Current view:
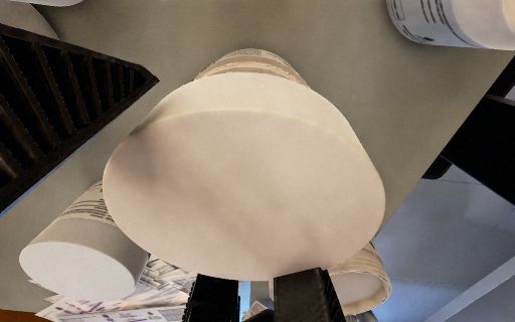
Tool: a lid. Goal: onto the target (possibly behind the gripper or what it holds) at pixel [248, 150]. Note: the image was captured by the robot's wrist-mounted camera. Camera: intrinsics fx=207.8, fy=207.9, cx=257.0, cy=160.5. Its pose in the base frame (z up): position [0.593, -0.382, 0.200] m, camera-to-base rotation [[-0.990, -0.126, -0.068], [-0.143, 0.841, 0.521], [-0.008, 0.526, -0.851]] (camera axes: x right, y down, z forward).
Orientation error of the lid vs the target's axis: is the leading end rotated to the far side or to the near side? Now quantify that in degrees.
8° to the near side
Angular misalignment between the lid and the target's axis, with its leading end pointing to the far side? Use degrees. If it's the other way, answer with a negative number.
-8
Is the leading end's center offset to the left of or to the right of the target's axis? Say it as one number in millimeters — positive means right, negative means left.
1.7
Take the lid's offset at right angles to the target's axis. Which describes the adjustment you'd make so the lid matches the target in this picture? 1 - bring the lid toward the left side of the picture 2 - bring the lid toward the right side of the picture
1
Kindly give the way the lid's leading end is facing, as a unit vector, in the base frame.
[-0.01, -0.15, -0.99]
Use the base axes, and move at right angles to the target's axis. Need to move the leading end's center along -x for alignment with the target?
No
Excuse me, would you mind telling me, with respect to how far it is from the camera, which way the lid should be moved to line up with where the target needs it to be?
Farther from the camera
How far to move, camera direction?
1.2 mm away from the camera.
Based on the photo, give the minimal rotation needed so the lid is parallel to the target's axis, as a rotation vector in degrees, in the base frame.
[8, -1, 0]
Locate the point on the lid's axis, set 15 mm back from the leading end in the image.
(245, 206)
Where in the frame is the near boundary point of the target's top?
(254, 66)
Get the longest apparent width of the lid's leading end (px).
221
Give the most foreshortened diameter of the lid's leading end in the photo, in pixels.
163
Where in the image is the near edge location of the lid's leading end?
(258, 72)
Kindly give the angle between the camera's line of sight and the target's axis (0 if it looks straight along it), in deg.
29
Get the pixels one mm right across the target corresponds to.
1.6
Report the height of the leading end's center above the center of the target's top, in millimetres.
32.3
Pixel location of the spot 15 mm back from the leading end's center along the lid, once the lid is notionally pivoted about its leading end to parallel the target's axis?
(246, 202)
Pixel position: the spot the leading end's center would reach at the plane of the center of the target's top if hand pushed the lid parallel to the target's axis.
(250, 149)
